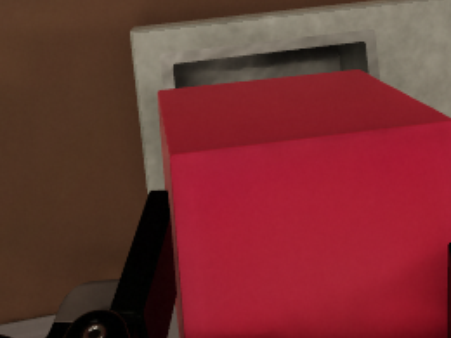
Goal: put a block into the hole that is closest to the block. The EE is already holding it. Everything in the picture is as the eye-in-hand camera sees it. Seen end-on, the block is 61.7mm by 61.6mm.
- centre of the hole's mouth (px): [281, 149]
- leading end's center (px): [267, 179]
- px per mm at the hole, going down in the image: 3.0
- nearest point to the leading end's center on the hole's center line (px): [292, 162]
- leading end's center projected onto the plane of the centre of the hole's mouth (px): [259, 165]

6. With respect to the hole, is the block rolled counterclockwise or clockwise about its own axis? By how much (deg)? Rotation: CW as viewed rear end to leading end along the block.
1° clockwise

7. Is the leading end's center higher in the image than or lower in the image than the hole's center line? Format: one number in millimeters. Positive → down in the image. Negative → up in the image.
5.0

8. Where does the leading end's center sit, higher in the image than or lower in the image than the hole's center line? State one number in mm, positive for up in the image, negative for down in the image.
-5.0

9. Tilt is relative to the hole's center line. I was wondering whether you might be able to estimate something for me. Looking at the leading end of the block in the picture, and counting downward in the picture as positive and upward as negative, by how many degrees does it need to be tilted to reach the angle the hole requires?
+5°

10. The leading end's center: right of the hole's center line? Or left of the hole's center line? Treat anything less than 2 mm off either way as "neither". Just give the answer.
left

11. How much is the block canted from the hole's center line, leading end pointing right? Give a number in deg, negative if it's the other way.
-2
